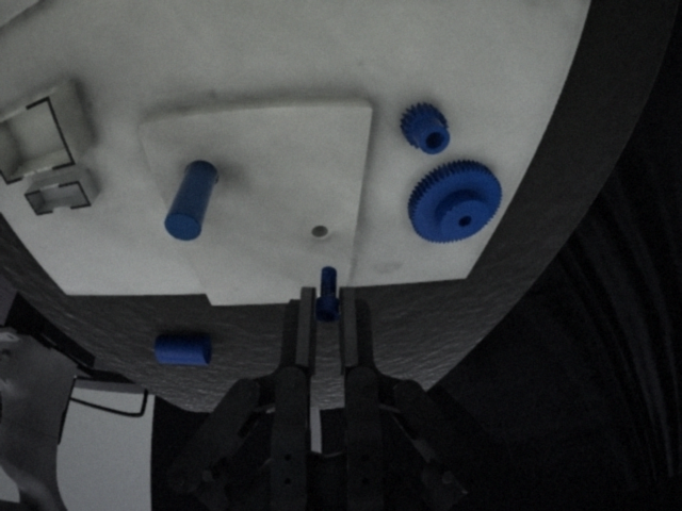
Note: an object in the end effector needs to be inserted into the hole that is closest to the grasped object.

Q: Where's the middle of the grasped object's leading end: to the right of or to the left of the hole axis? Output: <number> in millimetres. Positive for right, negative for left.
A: 3
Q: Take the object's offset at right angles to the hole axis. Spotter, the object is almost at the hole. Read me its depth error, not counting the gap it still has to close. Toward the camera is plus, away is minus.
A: -2 mm
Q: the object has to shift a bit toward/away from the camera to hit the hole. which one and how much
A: toward, 2 mm
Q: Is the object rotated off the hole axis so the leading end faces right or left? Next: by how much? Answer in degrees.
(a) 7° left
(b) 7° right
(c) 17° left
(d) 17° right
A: b
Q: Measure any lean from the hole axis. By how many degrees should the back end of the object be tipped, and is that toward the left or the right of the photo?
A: 7°, toward the right.
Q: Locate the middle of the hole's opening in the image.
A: (319, 231)
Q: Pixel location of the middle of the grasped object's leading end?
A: (329, 270)
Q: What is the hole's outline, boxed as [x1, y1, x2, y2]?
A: [311, 226, 327, 237]
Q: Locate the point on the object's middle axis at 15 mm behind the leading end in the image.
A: (328, 295)
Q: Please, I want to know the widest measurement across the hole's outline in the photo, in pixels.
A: 16
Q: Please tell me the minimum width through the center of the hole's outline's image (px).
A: 11
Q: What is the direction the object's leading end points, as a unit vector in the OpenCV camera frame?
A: [0.01, -0.75, 0.66]
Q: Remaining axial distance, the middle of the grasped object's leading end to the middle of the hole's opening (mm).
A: 27 mm
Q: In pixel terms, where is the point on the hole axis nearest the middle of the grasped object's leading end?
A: (323, 269)
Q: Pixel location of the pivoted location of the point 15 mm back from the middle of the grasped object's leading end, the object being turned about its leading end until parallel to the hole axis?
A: (332, 295)
